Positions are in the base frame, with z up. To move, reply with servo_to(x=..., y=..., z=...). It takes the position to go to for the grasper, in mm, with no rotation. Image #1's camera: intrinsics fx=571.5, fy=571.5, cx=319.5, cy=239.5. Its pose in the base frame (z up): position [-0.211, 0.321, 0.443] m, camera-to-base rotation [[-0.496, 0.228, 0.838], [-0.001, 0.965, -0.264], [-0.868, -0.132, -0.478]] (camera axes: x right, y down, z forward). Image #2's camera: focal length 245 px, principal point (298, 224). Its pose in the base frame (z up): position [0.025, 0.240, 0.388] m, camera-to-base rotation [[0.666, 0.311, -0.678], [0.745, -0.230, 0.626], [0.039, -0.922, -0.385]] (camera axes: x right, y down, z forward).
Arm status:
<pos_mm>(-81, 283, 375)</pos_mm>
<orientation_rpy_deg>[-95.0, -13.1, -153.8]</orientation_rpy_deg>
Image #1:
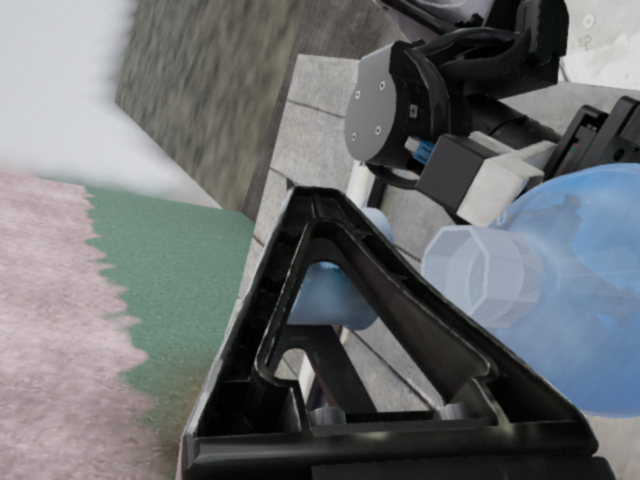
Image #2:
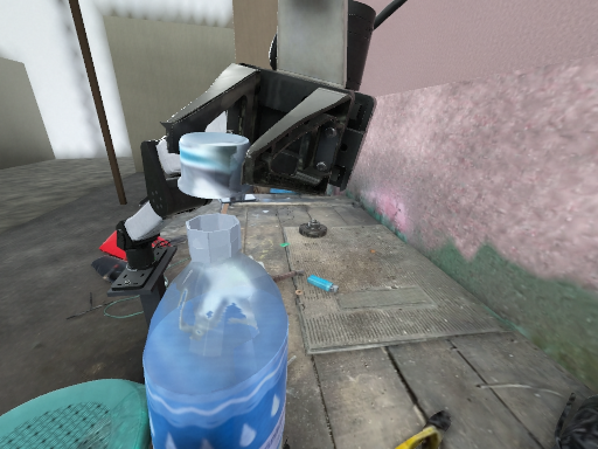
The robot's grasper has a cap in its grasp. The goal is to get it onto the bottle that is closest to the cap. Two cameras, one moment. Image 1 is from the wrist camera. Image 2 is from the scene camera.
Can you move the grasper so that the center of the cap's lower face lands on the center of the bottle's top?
servo_to(x=-91, y=284, z=352)

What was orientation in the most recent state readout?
[-95.0, -13.1, -153.8]
